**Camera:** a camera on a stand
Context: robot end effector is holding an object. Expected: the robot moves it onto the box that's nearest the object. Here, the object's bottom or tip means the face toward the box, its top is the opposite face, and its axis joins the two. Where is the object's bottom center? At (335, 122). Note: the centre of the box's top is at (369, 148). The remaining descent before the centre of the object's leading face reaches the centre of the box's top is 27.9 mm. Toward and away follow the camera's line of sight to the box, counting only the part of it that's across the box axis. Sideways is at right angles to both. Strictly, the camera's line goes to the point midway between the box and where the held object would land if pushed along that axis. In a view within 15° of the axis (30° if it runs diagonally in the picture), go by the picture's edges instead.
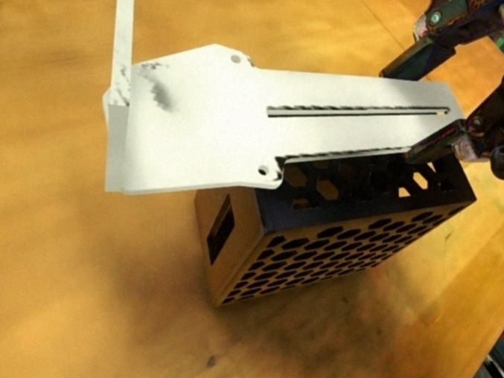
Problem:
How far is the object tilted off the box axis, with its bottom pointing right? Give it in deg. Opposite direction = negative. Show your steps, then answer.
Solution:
Bottom at (335, 122)
30 mm back along its center line: (368, 83)
If it were straight, that would be at (365, 79)
The difference has a component of 4.9 px right
At about 2.53 px/mm, that's 4.9 / 2.53 = 1.9 mm
Its top leans asin(1.9 / 30) = 4° that way, so its bottom points left
Final answer: -4
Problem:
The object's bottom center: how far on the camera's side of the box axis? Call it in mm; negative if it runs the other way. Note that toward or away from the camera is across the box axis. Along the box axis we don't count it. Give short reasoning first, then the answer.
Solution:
Bottom at (335, 122), box at (369, 148)
Gap along the axis ≈ 27.9 mm
Pushed straight on, it lands at (313, 154)
Its miss has a component of 38.8 px closer to the camera
Scale that way ≈ 1.41 px/mm
Offset = 38.8 / 1.41 = 27.5 mm
Final answer: 27.5
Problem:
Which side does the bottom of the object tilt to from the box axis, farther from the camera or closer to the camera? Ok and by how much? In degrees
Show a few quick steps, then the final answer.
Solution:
Bottom at (335, 122)
30 mm back along its center line: (368, 83)
If it were straight, that would be at (365, 79)
The difference has a component of 1.6 px closer to the camera
At about 1.57 px/mm, that's 1.6 / 1.57 = 1.0 mm
Its top leans asin(1.0 / 30) = 2° that way, so its bottom points farther from the camera
Final answer: 2° farther
